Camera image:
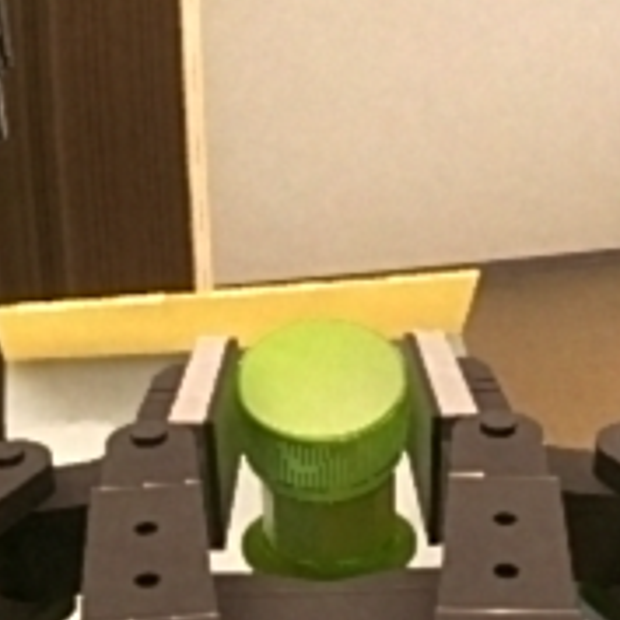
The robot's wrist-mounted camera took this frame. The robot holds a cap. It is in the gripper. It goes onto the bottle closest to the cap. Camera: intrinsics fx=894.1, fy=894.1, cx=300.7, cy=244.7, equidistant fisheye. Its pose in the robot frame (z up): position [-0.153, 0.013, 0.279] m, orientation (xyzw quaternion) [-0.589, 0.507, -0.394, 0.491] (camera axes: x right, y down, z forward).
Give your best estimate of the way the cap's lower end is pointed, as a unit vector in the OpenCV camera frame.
[0.04, 0.78, 0.62]

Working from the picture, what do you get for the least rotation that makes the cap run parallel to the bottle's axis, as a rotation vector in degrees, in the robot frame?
[-4, 26, 0]

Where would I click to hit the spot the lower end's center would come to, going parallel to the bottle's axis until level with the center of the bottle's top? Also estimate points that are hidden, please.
(324, 473)

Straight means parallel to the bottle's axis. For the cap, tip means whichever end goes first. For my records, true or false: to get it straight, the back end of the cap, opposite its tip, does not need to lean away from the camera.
False

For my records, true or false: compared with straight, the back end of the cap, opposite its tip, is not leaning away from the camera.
True

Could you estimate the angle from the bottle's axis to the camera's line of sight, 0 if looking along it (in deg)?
63.3°

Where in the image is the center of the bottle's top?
(327, 473)

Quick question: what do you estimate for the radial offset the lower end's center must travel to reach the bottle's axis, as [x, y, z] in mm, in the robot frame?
[0.0, -0.5, 0.0]

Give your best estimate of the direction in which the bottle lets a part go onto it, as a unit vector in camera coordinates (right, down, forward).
[0.03, 0.98, 0.21]

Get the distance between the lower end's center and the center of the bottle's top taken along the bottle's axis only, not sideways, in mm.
8 mm

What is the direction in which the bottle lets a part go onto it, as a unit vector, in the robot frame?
[0.00, 0.00, -1.00]

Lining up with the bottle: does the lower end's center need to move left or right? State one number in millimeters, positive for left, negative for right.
0

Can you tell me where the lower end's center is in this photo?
(323, 434)

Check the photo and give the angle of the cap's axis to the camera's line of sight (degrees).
39.6°

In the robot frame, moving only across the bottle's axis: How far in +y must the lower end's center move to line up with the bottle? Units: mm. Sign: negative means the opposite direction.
0

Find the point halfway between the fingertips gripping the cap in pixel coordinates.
(322, 399)

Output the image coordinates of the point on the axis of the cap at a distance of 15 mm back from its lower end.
(321, 377)
